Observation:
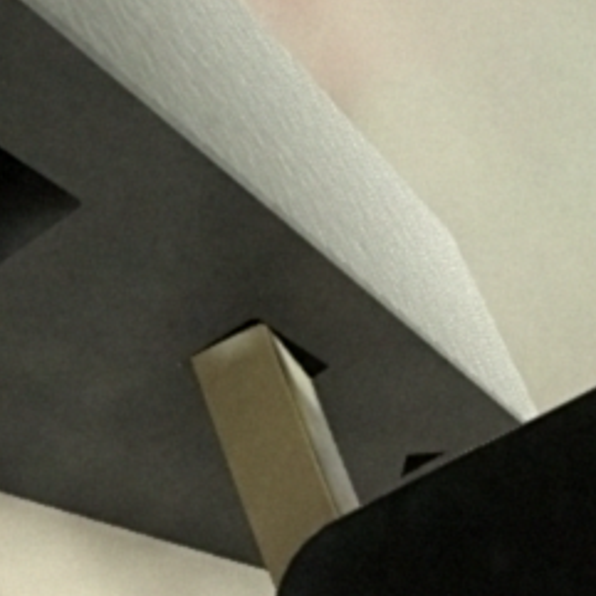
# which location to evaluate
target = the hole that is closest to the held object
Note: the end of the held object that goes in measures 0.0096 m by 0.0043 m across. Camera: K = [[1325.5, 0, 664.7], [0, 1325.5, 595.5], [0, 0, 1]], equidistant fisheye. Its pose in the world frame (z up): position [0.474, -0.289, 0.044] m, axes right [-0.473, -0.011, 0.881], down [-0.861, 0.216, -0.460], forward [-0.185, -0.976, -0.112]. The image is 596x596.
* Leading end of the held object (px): x=251, y=363
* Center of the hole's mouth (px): x=258, y=365
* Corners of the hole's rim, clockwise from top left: x=177, y=364, x=254, y=316, x=330, y=367, x=261, y=409
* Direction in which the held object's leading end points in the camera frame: [-0.42, -0.89, 0.17]
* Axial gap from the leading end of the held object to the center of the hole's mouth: 3.0 mm
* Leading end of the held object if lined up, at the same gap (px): x=274, y=406
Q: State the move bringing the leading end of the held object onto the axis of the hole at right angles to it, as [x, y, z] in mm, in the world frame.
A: [-2.2, -5.7, -1.8]
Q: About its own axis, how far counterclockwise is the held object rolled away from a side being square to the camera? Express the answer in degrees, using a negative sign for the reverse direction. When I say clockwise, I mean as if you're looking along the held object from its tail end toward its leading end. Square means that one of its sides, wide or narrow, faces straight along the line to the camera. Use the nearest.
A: 9
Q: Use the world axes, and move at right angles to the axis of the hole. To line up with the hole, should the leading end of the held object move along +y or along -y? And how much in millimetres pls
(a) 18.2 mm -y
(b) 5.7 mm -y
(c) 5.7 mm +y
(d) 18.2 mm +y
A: b
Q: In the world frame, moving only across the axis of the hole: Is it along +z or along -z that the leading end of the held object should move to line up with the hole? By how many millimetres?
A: 1.8 mm -z
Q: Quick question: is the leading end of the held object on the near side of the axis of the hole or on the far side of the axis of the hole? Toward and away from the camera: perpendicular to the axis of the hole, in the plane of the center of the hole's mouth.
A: Near side
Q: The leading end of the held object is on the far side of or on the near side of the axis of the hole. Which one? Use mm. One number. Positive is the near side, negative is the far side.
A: 6.4
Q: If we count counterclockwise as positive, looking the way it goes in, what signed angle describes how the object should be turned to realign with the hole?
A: 11°
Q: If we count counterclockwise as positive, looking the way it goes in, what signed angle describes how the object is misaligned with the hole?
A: -11°
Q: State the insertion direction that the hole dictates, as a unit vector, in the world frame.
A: [0.93, -0.36, 0.00]
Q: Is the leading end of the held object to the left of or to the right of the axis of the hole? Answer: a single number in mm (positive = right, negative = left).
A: -0.3
